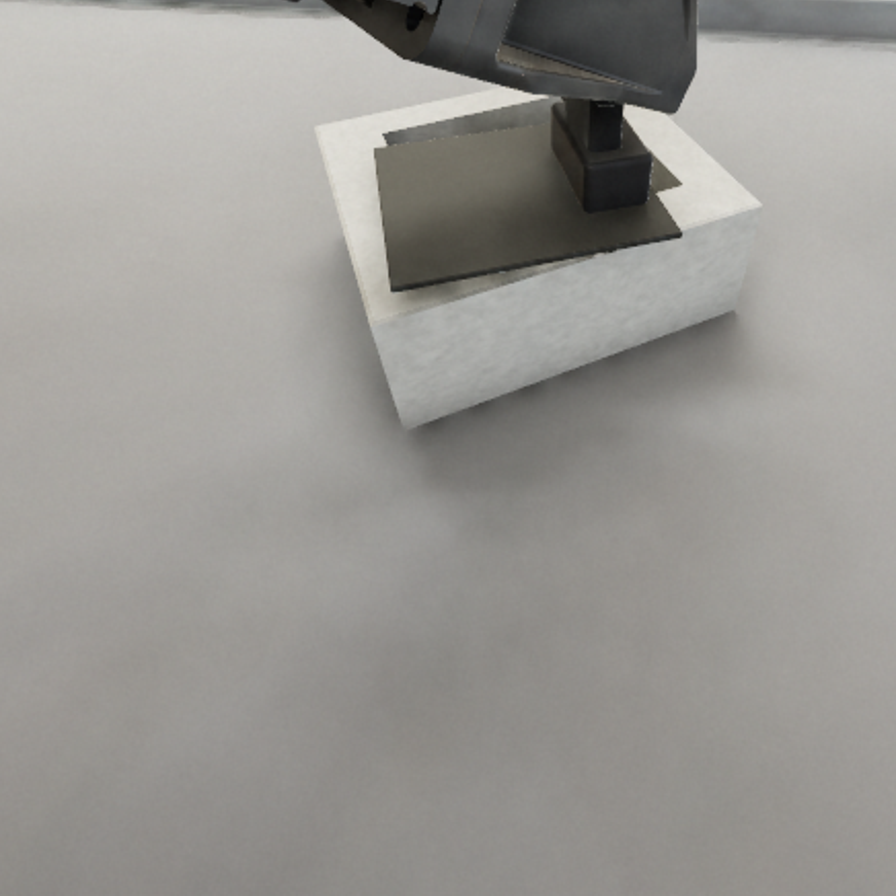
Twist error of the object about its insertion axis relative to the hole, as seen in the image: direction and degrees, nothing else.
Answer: clockwise 8°
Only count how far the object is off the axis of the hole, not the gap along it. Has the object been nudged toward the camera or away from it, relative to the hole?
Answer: Toward it
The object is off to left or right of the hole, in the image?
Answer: Left
